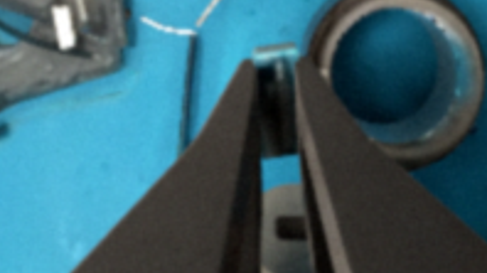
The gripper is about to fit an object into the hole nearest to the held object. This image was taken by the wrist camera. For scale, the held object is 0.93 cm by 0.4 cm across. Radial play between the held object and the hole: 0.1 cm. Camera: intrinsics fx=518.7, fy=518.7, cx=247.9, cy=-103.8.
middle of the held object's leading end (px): (280, 151)
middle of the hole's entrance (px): (302, 227)
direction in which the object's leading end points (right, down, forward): [0.06, 0.91, 0.41]
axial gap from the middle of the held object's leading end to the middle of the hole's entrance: 13 mm
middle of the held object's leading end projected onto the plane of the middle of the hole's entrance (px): (279, 201)
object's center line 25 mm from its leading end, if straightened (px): (282, 49)
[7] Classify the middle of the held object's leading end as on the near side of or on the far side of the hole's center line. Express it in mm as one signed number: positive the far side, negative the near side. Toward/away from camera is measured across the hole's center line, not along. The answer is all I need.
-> 7
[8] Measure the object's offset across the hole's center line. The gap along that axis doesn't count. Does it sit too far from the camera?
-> Yes.
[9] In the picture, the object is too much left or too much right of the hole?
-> Too much left
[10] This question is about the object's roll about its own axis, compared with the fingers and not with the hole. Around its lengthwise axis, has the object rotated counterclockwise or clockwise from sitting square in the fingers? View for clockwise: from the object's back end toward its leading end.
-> counterclockwise
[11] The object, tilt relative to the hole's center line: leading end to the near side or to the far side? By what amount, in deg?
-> far side, 11.9 degrees
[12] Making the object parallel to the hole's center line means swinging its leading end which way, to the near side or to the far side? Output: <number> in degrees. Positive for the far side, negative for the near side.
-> -11.9
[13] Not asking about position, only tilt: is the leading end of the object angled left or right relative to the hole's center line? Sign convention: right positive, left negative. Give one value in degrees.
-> 2.8
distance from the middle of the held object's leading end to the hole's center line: 8 mm
